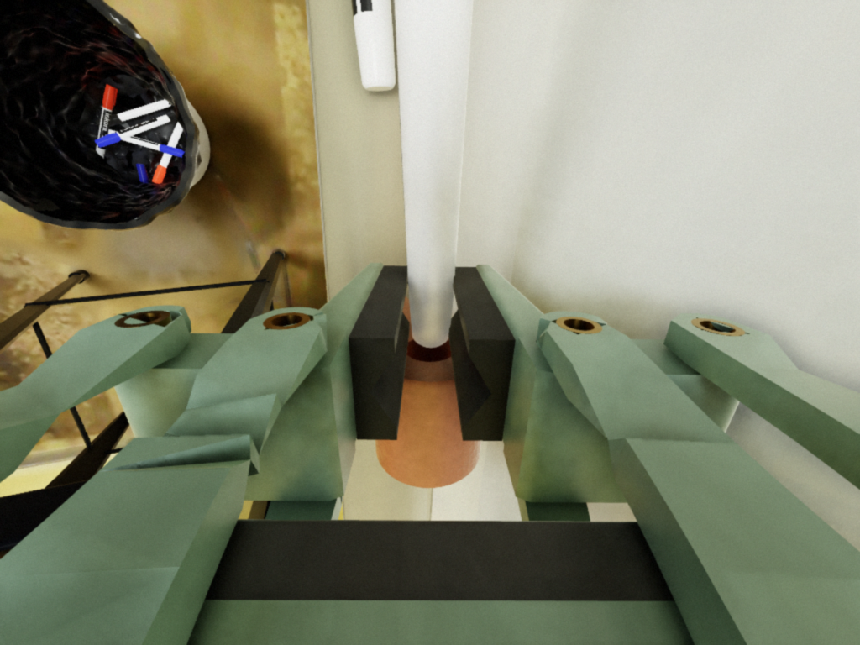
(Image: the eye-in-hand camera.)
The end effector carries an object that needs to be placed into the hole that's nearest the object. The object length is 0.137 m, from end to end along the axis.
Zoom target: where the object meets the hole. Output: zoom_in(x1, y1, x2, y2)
zoom_in(280, 210, 510, 440)
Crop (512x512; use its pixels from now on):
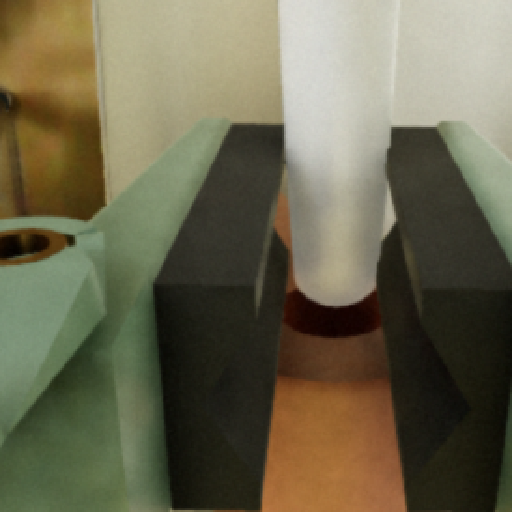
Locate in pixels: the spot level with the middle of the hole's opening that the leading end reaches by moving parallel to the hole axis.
[336, 308]
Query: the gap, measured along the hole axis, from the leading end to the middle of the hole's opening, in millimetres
4.5
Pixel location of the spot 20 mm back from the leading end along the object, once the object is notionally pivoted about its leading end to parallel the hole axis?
[339, 148]
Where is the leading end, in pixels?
[336, 281]
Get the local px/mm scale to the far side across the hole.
3.2
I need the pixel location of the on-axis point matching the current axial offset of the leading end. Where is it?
[335, 280]
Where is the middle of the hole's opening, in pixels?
[334, 308]
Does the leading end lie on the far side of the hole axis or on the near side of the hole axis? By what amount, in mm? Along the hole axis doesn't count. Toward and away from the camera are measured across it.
0.2 mm to the near side
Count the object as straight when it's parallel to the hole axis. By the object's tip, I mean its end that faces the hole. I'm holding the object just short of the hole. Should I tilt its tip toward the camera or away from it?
Toward the camera.
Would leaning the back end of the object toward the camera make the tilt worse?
Yes
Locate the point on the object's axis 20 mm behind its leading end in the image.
[337, 173]
